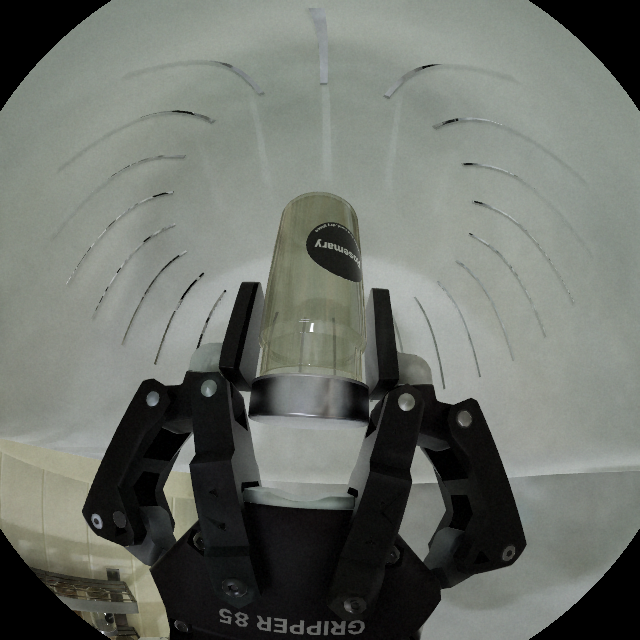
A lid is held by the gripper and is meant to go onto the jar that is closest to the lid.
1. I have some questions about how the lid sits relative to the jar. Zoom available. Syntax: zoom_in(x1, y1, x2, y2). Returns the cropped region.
zoom_in(190, 290, 390, 490)
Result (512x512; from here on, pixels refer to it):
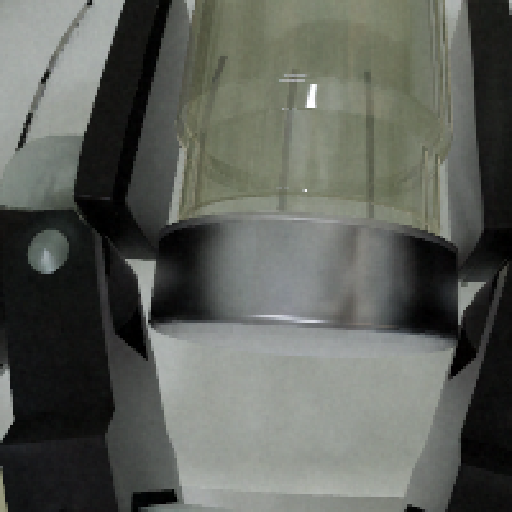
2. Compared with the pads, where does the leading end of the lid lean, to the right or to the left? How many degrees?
1° left
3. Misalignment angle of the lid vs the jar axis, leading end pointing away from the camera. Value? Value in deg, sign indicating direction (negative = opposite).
-1
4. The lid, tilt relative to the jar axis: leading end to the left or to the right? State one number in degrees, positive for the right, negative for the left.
0
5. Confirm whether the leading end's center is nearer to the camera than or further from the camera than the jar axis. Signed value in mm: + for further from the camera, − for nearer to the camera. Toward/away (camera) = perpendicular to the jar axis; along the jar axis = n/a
+2
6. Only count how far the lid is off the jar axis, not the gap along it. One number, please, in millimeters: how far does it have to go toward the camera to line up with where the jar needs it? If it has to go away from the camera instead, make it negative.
+2 mm
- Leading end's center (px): (308, 253)
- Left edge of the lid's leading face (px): (159, 242)
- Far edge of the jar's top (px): (307, 264)
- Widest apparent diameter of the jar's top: 264 px
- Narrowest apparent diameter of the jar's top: 71 px
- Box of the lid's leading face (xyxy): [157, 209, 460, 282]
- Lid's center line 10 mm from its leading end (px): (304, 320)
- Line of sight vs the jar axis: 75°
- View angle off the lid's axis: 77°
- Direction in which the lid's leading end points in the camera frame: [0.04, -0.88, 0.48]
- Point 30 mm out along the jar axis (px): (298, 441)
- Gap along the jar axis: 2 mm
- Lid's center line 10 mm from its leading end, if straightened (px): (304, 320)
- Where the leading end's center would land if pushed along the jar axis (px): (308, 239)
